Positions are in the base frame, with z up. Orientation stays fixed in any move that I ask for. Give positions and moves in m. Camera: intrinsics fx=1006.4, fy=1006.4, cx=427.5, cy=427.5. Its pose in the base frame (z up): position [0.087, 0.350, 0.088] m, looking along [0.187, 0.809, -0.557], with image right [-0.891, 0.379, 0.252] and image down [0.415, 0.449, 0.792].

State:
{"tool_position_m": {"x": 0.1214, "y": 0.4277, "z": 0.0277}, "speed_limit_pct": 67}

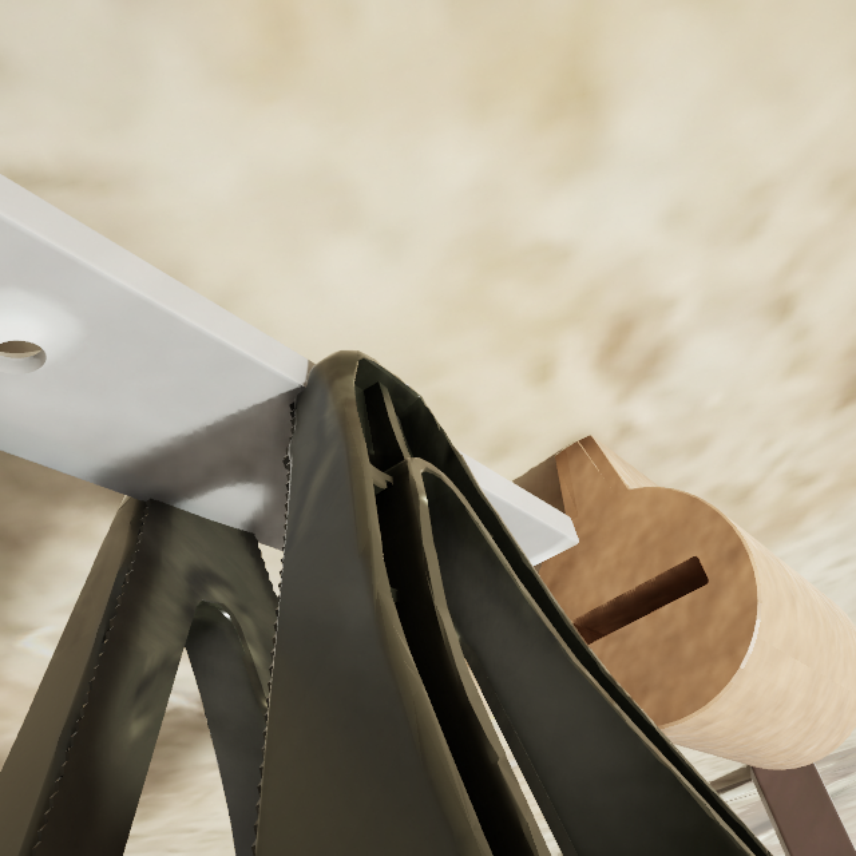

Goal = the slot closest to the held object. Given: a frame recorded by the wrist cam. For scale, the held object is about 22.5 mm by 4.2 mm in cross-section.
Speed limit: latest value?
67%
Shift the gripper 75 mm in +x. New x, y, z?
{"x": 0.1964, "y": 0.4277, "z": 0.0277}
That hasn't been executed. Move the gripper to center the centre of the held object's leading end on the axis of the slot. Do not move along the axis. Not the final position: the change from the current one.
{"x": -0.0069, "y": -0.0016, "z": 0.0032}
